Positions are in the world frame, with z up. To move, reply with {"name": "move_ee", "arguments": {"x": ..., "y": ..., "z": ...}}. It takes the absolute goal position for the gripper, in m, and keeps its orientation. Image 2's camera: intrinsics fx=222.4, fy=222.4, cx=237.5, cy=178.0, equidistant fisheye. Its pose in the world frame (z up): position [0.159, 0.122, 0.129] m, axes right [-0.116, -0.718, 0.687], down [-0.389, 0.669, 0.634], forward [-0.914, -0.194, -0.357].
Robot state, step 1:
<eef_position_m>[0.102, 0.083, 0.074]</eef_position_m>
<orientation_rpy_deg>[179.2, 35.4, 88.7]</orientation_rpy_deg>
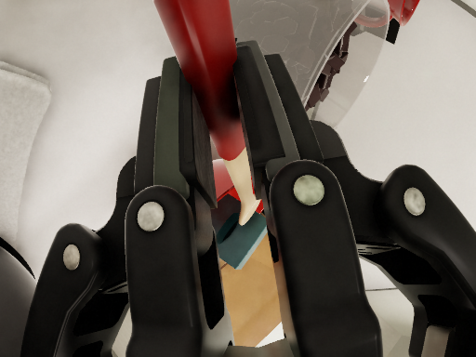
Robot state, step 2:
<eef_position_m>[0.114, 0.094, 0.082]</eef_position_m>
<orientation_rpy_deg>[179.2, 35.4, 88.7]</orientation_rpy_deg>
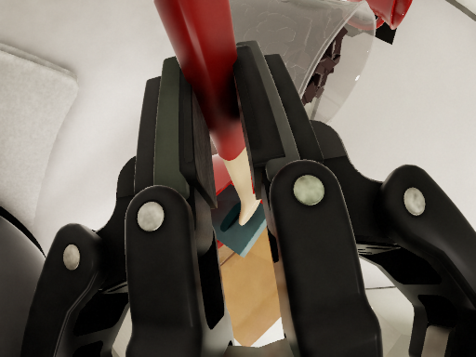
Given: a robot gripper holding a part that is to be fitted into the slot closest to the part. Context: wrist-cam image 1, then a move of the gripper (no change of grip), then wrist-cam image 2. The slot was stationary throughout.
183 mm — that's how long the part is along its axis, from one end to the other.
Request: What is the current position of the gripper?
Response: [0.114, 0.094, 0.082]
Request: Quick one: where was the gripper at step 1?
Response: [0.102, 0.083, 0.074]
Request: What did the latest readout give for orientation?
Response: [179.2, 35.4, 88.7]
